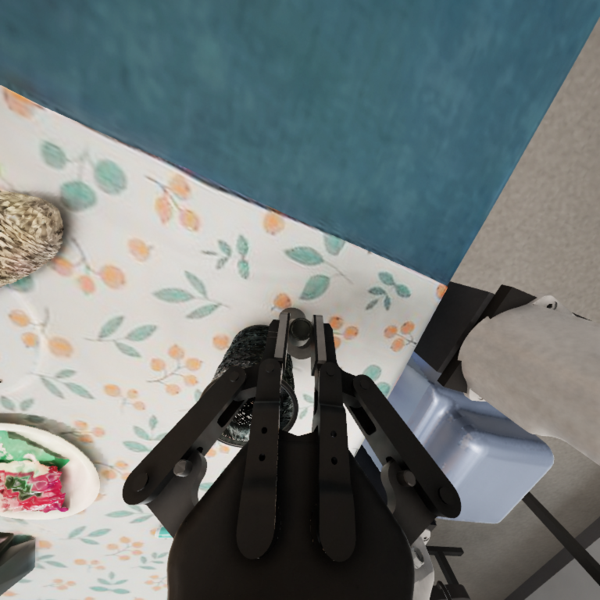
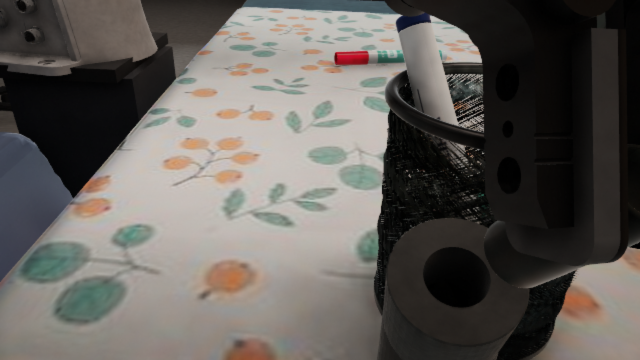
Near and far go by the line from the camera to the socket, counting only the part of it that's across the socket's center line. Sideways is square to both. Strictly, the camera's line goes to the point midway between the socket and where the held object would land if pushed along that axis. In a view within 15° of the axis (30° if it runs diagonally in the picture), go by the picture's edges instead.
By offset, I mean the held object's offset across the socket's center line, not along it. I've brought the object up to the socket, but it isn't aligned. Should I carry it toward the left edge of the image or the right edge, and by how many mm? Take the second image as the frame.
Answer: The left edge, 10.9 mm
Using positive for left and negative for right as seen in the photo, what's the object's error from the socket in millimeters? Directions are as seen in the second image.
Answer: -10.9 mm
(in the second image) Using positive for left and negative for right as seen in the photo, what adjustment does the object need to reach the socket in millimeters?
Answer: +10.9 mm
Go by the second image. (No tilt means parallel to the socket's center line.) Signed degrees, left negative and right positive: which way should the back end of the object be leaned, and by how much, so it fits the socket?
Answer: -20°
